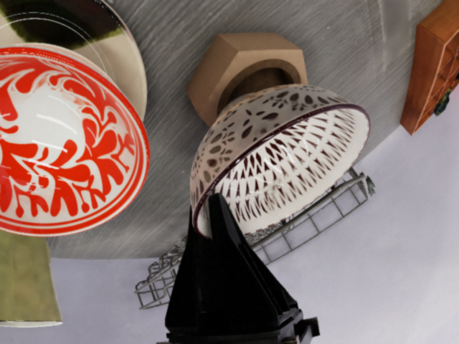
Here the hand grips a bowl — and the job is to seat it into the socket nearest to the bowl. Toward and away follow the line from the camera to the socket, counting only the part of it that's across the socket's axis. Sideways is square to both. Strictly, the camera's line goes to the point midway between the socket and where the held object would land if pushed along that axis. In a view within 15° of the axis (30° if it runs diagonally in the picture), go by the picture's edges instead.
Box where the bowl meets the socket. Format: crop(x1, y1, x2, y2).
crop(130, 10, 330, 210)
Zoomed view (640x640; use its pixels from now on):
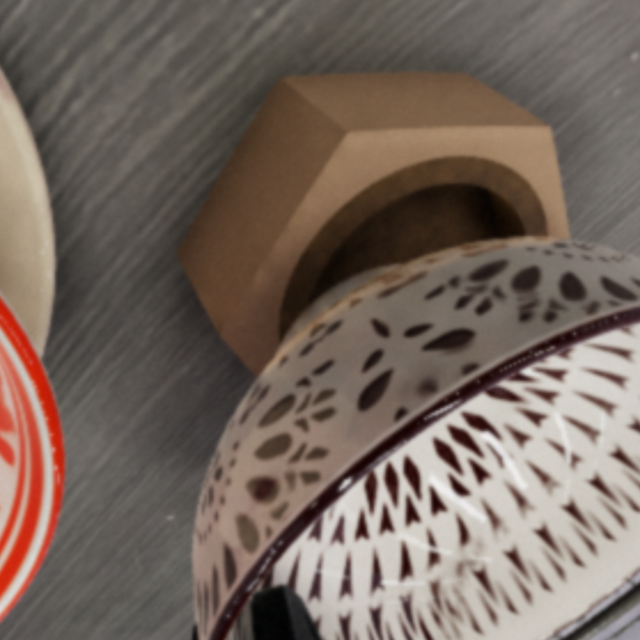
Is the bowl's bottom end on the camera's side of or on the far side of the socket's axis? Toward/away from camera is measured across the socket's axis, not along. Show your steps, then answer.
Leading end at [370, 353], socket at [423, 294]
Gap along the axis ≈ 1.6 mm
Pushed straight in, it lands at [367, 348]
Its miss has a component of 7.8 px away from the camera
Scale that way ≈ 2.94 px/mm
Offset = 7.8 / 2.94 = 2.7 mm
=> far side
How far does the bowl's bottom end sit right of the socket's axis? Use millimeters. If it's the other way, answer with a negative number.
-17.2
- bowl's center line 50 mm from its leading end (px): [493, 527]
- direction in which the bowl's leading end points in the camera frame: [-0.40, -0.76, 0.52]
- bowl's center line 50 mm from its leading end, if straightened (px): [494, 530]
